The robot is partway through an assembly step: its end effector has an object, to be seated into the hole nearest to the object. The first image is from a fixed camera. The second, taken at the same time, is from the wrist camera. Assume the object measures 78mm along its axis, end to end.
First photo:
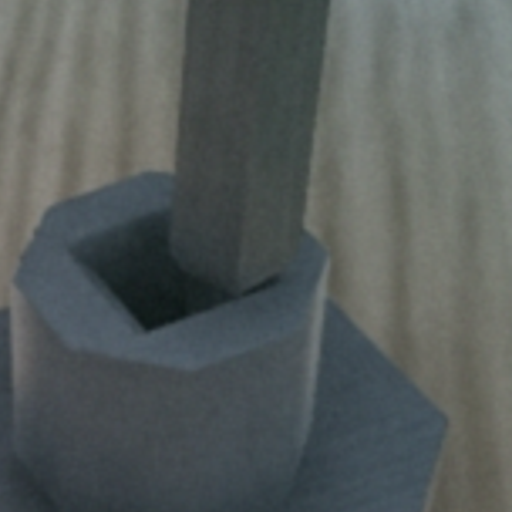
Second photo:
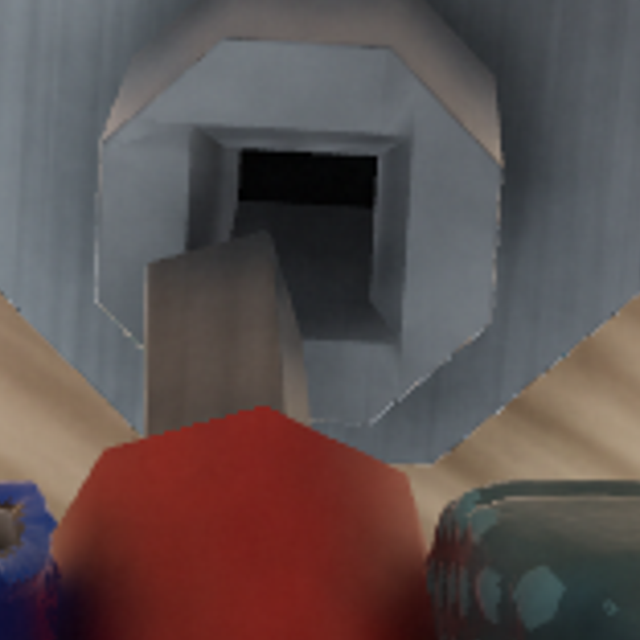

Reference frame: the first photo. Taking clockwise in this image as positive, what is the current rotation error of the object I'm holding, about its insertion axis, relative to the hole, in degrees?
-18.2°
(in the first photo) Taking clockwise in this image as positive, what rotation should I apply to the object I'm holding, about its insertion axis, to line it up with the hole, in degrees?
+18.2°
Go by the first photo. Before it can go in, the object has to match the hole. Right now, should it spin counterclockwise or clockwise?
clockwise
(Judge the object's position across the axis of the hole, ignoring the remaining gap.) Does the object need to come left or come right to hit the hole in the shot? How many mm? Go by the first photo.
Left, 5.0 mm
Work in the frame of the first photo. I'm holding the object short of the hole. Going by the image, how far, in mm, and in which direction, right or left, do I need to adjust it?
5.0 mm, left
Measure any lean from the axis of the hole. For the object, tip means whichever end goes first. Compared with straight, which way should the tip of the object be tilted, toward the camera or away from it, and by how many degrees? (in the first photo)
Away from the camera, 7.2°
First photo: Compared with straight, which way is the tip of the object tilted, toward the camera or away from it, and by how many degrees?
Toward the camera, 7.2°
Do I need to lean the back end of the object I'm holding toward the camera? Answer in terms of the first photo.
Yes.
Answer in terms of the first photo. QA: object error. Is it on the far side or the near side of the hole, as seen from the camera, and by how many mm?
Near side, 1.8 mm
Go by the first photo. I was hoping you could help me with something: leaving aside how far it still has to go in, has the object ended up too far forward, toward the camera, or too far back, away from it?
forward
